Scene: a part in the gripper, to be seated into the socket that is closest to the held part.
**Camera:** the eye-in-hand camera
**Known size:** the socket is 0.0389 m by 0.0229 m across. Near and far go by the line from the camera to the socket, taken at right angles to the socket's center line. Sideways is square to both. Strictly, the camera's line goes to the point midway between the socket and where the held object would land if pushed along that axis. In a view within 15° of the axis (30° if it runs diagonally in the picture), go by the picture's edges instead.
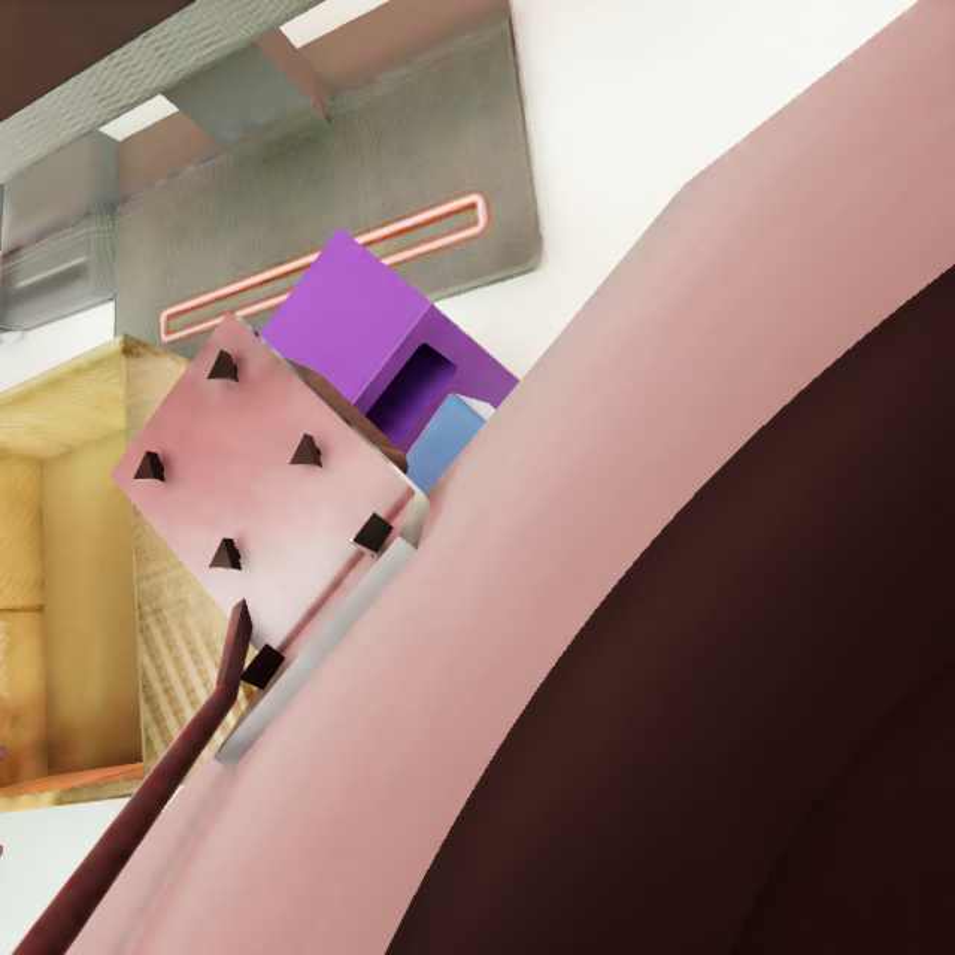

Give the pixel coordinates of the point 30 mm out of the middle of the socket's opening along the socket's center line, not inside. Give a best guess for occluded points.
[469, 474]
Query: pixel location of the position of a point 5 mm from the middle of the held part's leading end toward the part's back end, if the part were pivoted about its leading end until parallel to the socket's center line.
[440, 459]
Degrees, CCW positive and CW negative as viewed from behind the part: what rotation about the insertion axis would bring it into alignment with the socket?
-8.2°
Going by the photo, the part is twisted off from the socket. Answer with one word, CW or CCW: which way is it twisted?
CCW
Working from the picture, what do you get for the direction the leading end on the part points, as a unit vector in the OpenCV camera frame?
[-0.67, -0.63, 0.40]
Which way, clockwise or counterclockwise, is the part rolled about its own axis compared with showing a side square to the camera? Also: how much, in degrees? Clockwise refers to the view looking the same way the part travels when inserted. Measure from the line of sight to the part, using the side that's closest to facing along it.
18.5° counterclockwise
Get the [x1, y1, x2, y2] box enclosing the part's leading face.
[371, 389, 482, 499]
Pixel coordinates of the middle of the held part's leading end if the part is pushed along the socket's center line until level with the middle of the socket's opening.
[390, 412]
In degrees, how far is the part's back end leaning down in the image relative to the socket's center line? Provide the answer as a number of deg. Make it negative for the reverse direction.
0.0
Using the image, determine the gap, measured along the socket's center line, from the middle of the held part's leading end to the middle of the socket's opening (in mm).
16.6
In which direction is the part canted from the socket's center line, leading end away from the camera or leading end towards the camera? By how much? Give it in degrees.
0.1° towards
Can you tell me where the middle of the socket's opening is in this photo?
[399, 408]
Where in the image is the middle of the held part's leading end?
[428, 448]
